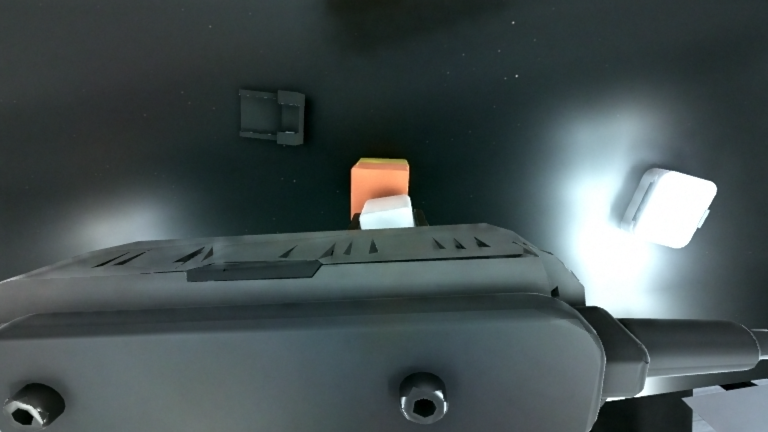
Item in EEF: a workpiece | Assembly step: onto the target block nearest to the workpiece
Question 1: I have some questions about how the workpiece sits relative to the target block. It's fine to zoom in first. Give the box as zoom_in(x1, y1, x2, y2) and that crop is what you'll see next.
zoom_in(320, 160, 470, 310)
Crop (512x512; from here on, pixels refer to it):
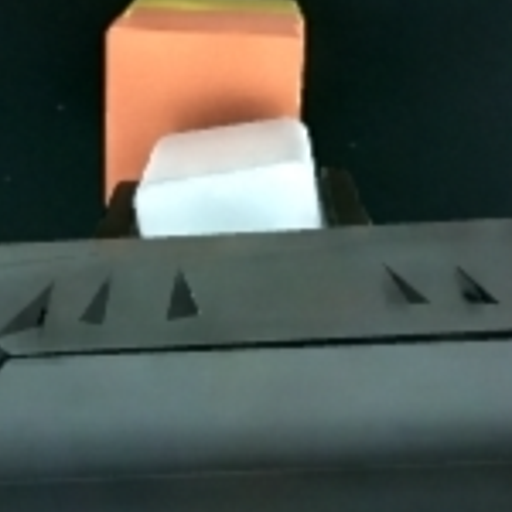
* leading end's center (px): (241, 214)
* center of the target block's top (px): (201, 132)
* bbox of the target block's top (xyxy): [103, 26, 304, 233]
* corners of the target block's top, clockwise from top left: (105, 26), (304, 33), (292, 233), (103, 225)
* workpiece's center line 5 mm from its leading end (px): (241, 223)
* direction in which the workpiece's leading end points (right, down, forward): [0.04, -0.28, 0.96]
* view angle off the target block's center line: 13°
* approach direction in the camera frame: [0.02, -0.28, 0.96]
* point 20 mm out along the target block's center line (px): (197, 161)
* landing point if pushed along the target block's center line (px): (241, 210)
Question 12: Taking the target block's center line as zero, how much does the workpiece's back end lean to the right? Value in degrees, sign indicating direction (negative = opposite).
-1
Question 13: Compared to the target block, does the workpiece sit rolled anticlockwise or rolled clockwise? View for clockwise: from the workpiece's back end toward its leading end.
anticlockwise
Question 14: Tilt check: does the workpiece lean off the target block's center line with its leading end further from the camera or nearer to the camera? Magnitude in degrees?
0°
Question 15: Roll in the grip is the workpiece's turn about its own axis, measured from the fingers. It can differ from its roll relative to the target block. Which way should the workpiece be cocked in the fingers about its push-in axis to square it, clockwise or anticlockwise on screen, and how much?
clockwise, 5°
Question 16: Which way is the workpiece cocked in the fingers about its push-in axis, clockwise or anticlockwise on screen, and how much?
anticlockwise, 5°
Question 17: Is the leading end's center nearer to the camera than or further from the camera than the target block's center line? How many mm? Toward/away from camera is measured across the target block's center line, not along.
further, 13.6 mm
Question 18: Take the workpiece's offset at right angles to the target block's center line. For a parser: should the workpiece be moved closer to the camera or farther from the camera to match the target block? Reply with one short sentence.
It should be moved closer to the camera.
